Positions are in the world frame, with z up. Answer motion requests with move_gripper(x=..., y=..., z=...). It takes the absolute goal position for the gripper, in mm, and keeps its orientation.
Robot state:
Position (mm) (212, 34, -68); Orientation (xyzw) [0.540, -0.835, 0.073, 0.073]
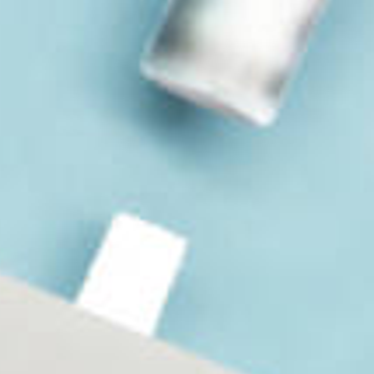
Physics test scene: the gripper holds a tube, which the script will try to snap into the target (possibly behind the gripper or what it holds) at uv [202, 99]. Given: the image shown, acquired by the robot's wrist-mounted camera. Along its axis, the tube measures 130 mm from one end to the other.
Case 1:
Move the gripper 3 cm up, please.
move_gripper(x=212, y=34, z=-38)
